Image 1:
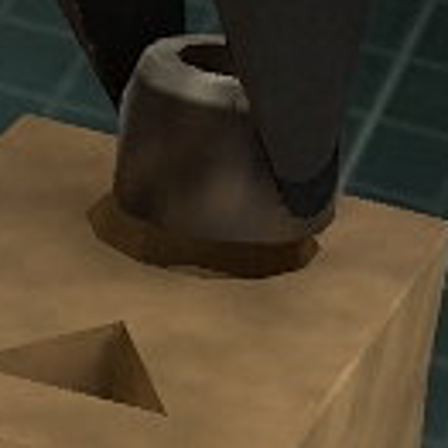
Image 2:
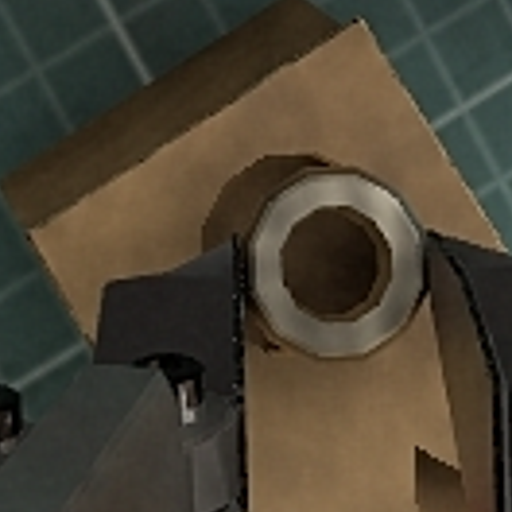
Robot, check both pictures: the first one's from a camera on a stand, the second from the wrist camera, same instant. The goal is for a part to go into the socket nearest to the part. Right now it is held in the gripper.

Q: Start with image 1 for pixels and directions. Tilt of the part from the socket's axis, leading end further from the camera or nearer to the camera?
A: nearer
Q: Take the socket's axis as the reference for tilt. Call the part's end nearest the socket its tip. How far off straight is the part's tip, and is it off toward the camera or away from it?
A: 5°, toward the camera
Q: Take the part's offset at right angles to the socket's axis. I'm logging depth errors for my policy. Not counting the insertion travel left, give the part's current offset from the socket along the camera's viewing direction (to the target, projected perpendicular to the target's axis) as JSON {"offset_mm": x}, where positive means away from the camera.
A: {"offset_mm": -2.8}
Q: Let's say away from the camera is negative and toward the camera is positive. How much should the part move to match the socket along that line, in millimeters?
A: -2.8 mm
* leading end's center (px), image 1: [223, 207]
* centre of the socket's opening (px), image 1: [203, 231]
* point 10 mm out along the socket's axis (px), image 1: [220, 124]
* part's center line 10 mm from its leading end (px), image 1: [236, 95]
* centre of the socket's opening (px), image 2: [296, 253]
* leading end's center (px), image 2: [330, 263]
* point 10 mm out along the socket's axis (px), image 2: [308, 255]
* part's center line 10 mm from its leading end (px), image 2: [335, 264]
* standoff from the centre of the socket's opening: 3.6 mm
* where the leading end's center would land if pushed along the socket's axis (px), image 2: [325, 262]
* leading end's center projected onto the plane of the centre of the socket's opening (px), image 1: [217, 245]
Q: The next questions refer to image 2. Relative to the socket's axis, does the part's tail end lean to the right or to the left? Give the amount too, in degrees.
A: 5° left
